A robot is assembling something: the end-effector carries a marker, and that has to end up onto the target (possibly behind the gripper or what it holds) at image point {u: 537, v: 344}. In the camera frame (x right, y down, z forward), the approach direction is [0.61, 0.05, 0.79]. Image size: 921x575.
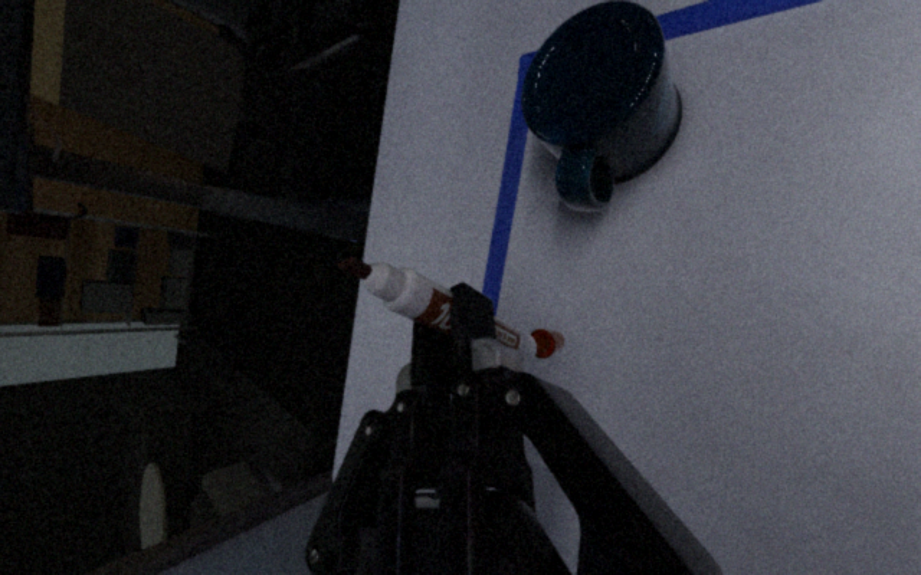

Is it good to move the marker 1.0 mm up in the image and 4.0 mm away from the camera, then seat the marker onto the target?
No. Tilt the marker's tail end 20° down in the image, pivoting on its leading end. Then make that move, and guide it straight on.
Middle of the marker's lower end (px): (522, 349)
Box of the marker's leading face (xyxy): [508, 333, 537, 365]
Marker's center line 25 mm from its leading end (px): (497, 336)
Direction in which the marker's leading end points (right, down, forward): [0.63, 0.38, 0.68]
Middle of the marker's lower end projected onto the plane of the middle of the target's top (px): (543, 344)
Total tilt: 20°
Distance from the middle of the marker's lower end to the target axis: 4.2 mm
